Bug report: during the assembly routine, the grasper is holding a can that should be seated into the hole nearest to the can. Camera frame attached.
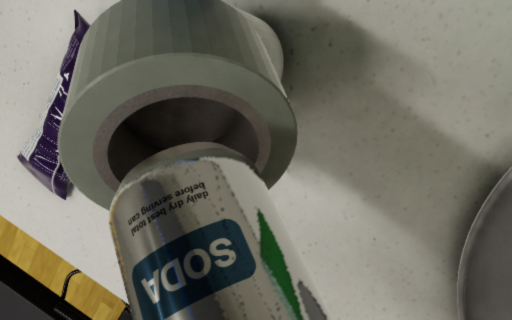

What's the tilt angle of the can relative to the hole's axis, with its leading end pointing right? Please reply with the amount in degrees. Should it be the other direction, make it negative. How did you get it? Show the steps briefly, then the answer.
Leading end at (179, 178)
50 mm back along its center line: (227, 304)
If it were straight, that would be at (190, 305)
The difference has a component of 38.5 px right
At about 3.28 px/mm, that's 38.5 / 3.28 = 11.7 mm
Its tail end leans asin(11.7 / 50) = 14° that way, so its leading end points left
=> -14
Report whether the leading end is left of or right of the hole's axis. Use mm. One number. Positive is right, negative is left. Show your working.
Leading end at (179, 178), hole at (186, 157)
Gap along the axis ≈ 10.0 mm
Pushed straight in, it lands at (178, 159)
Its miss has a component of 9.0 px left
Scale that way ≈ 2.52 px/mm
Offset = 9.0 / 2.52 = 3.6 mm
=> -3.6
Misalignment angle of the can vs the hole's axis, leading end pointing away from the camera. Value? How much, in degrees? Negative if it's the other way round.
-12
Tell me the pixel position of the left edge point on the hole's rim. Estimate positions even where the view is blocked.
(109, 164)
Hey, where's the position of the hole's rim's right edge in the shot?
(258, 151)
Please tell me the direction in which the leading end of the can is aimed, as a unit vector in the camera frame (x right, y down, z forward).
[-0.41, -0.80, 0.44]
